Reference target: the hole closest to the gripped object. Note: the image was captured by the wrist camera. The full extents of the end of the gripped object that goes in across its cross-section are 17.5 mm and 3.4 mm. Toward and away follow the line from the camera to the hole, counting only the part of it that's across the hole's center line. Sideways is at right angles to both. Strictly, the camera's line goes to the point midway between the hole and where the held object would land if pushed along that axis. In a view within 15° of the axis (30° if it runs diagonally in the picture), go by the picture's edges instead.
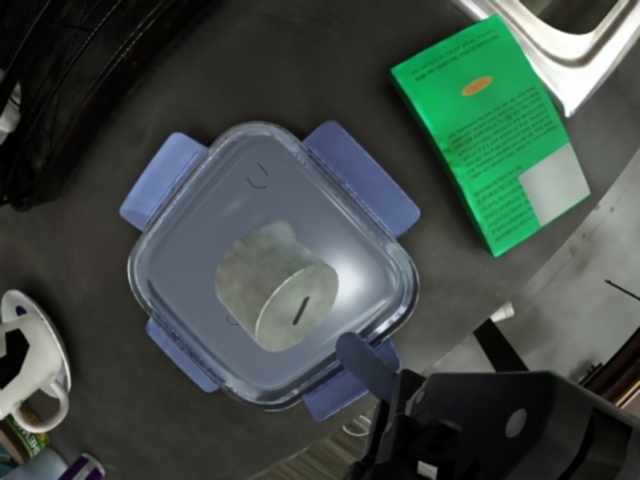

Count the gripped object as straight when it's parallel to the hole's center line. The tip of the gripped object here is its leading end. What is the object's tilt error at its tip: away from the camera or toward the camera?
The tip is off by 5° away from the camera.
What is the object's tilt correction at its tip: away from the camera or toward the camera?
The tip needs 5° toward the camera.
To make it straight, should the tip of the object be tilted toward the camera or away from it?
The tip should be tilted 5° toward the camera.
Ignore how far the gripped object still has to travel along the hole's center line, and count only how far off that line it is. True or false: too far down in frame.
False
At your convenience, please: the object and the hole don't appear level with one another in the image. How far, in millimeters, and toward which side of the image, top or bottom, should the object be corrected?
Toward the bottom, 2.1 mm
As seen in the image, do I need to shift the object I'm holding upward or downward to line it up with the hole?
downward
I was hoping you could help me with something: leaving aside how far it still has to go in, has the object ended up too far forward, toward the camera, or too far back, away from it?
back
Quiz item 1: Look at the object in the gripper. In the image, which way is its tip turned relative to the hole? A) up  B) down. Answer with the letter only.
A
